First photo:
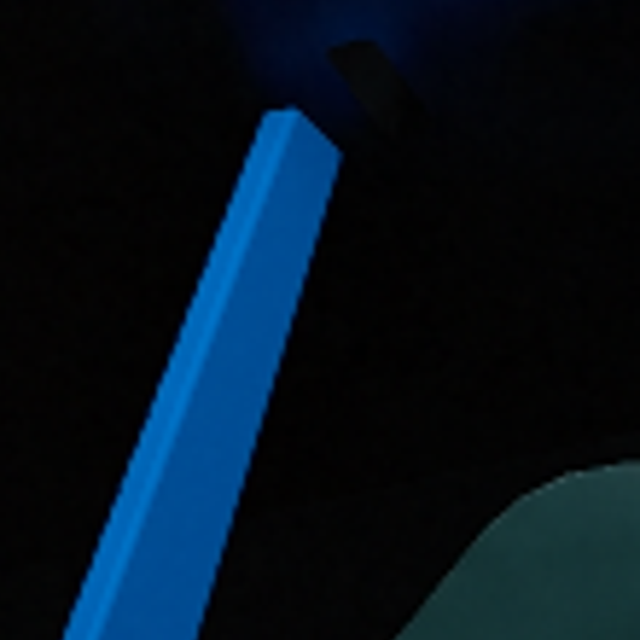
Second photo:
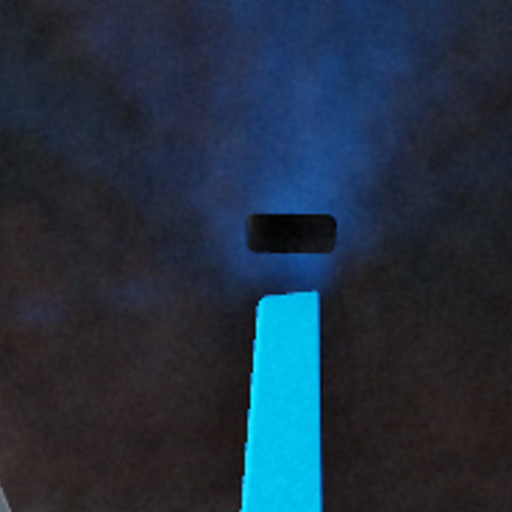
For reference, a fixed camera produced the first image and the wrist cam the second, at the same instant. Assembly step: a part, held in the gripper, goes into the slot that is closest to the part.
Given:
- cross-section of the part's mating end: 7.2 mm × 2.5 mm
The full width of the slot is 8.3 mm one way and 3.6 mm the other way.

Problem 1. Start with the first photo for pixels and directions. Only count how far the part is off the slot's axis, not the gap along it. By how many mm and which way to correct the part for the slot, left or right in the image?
4 mm right
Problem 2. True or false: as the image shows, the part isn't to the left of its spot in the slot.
False
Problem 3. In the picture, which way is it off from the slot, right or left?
left
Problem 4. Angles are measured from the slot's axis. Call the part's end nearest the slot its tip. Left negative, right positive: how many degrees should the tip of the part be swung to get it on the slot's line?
-3°
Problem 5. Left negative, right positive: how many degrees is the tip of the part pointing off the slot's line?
3°
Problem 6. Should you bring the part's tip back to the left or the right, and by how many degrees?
The left, 3°
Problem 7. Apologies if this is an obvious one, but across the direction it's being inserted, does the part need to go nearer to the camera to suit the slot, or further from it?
nearer
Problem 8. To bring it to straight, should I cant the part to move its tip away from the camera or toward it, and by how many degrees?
Tip away from the camera, 4°
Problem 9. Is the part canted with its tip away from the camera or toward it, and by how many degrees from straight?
Tip toward the camera, 4°
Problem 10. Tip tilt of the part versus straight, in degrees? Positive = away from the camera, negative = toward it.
-4°
